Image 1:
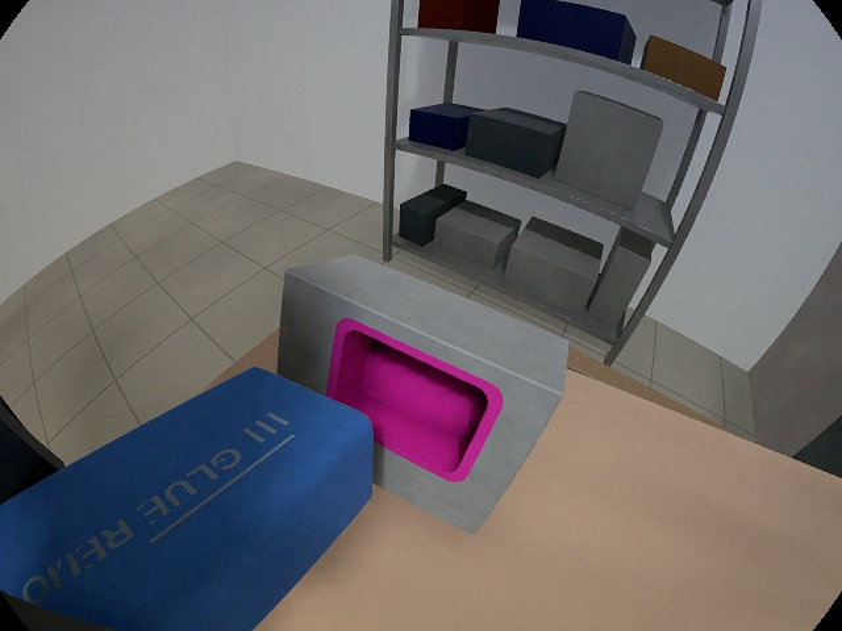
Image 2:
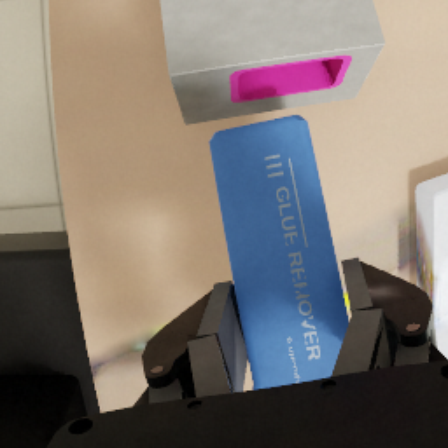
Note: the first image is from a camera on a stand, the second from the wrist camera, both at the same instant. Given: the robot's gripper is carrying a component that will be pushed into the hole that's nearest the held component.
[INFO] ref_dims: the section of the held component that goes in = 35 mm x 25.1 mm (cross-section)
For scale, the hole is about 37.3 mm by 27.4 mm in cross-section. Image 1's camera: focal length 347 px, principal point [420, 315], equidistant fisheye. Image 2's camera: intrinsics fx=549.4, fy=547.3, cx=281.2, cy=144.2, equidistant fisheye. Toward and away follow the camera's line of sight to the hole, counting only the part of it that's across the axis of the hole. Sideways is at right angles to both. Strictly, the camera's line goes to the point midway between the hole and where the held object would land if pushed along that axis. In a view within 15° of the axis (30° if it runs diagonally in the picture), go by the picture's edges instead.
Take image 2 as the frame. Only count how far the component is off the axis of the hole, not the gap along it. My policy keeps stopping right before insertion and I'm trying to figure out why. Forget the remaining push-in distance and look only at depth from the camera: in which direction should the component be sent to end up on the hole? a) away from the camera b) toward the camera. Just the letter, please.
b

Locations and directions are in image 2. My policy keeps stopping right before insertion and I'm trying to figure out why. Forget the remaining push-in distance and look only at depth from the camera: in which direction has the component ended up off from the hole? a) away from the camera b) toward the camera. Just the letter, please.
a

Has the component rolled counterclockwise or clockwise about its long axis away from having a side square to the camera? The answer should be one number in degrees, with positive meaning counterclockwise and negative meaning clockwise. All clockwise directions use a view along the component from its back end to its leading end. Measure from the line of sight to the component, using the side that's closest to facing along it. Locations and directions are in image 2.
5

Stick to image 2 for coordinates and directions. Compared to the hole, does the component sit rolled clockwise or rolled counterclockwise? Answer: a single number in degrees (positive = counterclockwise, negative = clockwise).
10

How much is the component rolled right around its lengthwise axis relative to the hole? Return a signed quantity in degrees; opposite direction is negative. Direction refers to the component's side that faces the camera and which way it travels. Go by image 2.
-10

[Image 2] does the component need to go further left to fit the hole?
no

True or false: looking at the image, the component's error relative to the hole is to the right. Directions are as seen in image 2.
False

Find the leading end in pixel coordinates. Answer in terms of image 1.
[314, 428]

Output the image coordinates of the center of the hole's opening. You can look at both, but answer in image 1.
[401, 405]

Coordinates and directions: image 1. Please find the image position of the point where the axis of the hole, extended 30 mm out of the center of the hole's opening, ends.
[323, 481]

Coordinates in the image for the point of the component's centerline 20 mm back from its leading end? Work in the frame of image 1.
[251, 477]

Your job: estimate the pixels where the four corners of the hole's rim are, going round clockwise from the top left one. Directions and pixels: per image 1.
[346, 324], [493, 393], [453, 477], [332, 411]

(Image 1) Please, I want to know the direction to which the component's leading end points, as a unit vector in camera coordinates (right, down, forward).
[0.41, -0.27, 0.87]

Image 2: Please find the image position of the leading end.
[260, 130]

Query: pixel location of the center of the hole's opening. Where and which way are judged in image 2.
[289, 79]

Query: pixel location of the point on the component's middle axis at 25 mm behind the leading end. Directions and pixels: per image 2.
[272, 197]

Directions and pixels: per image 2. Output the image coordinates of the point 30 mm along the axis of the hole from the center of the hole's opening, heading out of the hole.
[305, 158]

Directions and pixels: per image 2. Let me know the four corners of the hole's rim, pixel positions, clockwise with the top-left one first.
[238, 72], [345, 57], [333, 86], [238, 100]

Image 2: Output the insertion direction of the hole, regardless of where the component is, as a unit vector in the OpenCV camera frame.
[-0.19, -0.95, 0.25]

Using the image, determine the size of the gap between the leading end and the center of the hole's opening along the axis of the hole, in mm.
15.5

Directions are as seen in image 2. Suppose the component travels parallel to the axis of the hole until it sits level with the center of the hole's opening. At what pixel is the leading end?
[252, 91]

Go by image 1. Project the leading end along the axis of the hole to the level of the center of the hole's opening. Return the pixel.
[352, 398]
